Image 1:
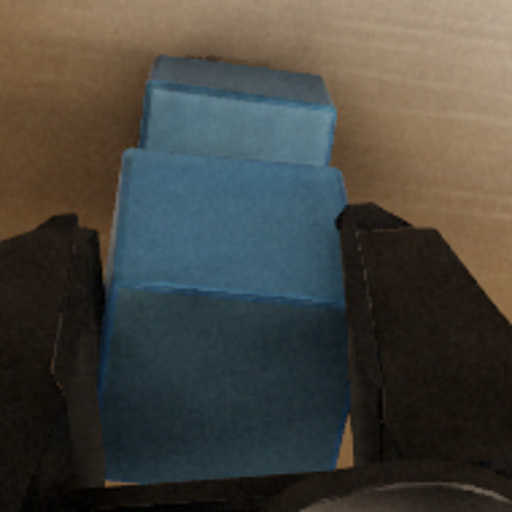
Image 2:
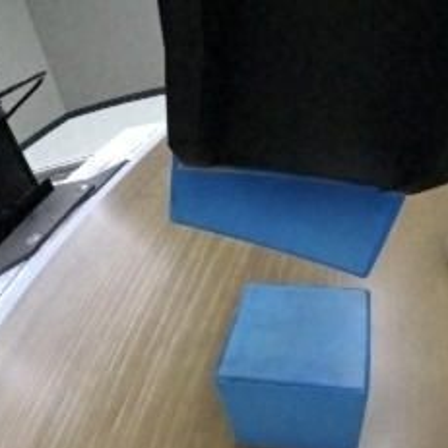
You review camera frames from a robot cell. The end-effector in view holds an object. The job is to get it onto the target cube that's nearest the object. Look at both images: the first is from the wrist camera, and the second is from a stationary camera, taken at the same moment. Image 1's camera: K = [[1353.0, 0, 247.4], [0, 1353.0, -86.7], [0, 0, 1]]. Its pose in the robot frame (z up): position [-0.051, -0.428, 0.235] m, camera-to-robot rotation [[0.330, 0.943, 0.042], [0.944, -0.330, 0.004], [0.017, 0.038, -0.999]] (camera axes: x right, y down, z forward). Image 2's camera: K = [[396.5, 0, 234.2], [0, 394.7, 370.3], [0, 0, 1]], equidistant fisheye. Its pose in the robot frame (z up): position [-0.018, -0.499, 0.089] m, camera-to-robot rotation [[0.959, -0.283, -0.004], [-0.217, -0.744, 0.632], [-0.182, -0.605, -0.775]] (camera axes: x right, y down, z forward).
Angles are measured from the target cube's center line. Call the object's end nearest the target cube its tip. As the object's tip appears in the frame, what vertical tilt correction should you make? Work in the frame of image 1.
Tip tilted down
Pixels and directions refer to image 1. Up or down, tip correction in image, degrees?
Down 19°
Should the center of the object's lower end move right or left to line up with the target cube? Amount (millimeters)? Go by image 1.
1.6 mm right
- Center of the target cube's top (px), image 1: [230, 190]
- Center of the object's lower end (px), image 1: [219, 245]
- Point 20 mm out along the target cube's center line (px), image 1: [231, 225]
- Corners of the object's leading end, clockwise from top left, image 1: [122, 141], [345, 166], [310, 341], [98, 320]
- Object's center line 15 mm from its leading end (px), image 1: [221, 318]
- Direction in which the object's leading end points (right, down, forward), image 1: [-0.03, -0.37, 0.93]
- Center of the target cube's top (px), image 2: [298, 328]
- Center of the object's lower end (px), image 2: [282, 202]
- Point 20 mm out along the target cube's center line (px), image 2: [290, 250]
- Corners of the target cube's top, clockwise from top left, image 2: [243, 280], [371, 285], [370, 393], [210, 380]
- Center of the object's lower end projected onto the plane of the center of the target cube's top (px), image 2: [297, 333]
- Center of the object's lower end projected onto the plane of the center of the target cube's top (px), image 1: [220, 188]
